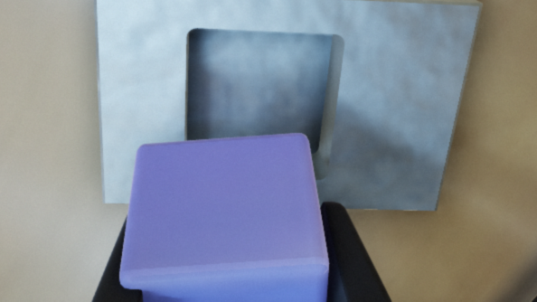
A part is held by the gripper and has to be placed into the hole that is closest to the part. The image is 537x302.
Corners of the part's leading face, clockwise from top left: (135, 139), (307, 127), (305, 233), (164, 243)

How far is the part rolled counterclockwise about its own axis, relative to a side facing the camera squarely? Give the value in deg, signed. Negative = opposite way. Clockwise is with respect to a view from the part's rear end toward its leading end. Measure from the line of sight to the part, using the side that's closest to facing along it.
+4
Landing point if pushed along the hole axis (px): (227, 155)

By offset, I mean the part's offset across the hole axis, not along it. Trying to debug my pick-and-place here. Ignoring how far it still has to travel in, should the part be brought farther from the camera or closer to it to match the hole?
Closer

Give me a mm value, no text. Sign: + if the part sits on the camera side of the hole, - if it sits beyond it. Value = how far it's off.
-9.7
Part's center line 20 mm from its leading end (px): (231, 291)
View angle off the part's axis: 51°
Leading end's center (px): (228, 191)
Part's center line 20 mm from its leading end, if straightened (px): (231, 261)
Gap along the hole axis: 13.7 mm
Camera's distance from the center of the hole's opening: 11.4 cm
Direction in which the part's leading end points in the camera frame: [-0.04, -0.68, 0.73]
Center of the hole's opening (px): (261, 108)

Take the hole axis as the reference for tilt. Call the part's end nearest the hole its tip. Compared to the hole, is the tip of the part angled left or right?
Right.

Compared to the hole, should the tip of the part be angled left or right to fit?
Left.

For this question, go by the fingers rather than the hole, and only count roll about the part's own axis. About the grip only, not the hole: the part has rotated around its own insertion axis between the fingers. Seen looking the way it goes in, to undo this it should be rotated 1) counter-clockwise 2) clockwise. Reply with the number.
2

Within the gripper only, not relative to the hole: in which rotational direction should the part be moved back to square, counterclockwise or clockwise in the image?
Clockwise

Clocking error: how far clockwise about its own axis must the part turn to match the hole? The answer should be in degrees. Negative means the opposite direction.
+8

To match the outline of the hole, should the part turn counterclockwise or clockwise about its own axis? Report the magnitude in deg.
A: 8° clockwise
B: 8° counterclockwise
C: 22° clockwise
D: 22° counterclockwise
A

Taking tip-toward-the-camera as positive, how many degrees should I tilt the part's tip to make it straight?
-19 degrees

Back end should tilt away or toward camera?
toward
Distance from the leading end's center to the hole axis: 12.4 mm
